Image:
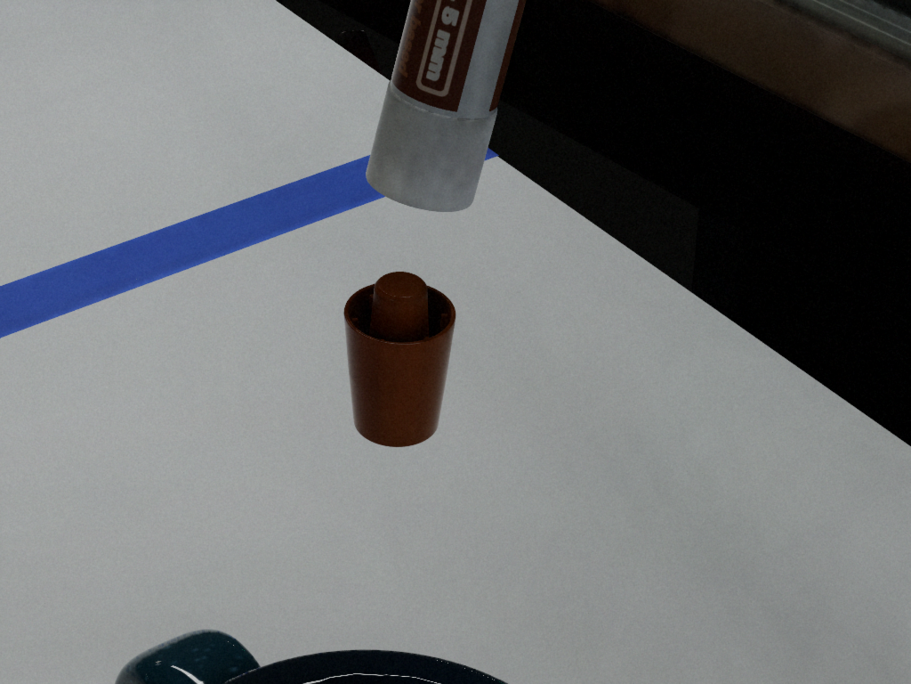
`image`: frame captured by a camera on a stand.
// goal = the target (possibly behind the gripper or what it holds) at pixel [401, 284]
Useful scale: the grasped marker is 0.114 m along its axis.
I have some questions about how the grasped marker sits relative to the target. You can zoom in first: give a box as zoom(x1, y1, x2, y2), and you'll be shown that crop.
zoom(190, 30, 540, 380)
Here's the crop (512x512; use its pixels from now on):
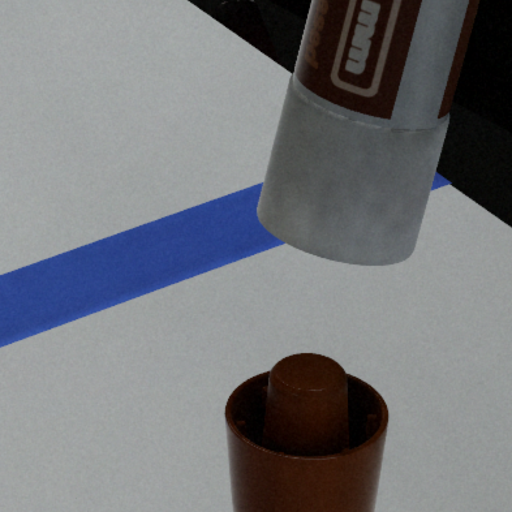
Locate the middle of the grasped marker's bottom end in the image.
(335, 231)
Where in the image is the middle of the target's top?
(308, 371)
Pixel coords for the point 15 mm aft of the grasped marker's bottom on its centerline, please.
(367, 106)
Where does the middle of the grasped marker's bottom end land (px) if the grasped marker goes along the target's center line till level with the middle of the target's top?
(329, 381)
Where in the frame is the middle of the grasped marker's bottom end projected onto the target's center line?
(313, 221)
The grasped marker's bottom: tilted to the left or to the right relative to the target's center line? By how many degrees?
12 degrees left
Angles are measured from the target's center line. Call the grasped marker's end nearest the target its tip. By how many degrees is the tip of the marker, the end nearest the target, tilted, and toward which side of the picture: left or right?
12° to the left
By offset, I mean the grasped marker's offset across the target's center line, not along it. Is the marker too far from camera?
No
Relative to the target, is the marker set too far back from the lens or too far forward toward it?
Too far forward toward the lens, 1.9 mm.
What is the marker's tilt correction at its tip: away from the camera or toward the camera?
The tip needs 10° away from the camera.
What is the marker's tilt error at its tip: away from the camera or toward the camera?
The tip is off by 10° toward the camera.
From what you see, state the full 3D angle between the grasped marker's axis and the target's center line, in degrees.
16
